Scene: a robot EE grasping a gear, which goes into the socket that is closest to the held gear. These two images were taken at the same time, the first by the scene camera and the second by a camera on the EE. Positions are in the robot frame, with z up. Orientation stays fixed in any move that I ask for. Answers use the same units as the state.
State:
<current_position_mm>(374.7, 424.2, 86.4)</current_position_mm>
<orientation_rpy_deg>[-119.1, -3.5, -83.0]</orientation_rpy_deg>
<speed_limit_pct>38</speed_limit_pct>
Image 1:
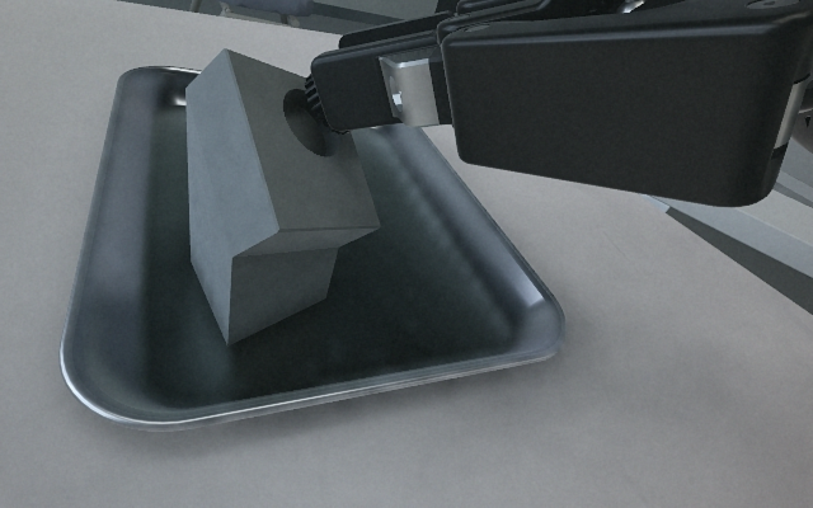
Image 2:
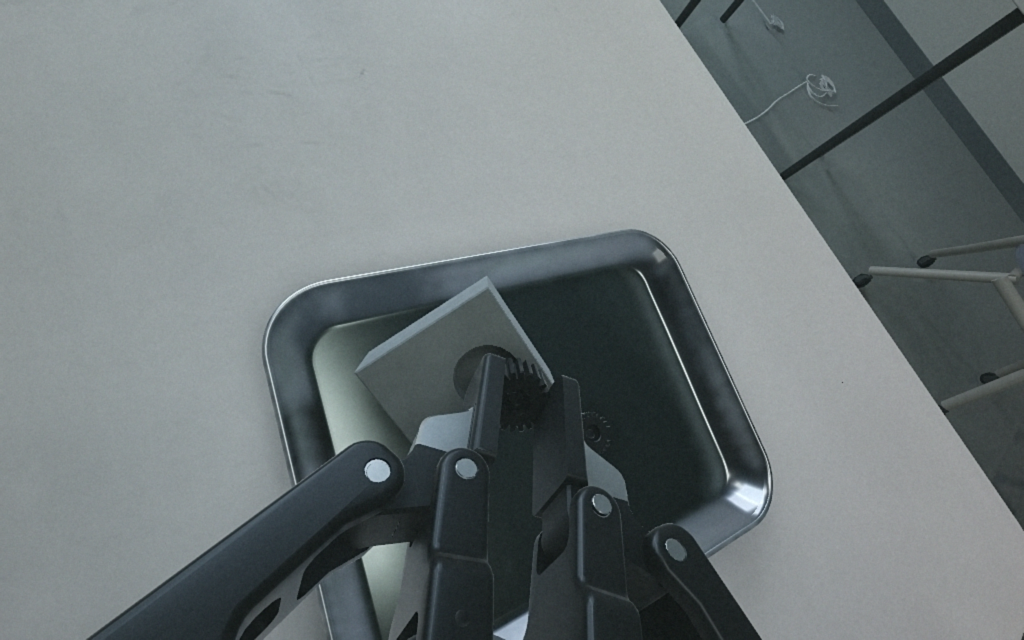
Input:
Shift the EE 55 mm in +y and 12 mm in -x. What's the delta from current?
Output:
(-12.0, 55.0, 0.0)

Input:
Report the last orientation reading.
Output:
[-119.1, -3.5, -83.0]
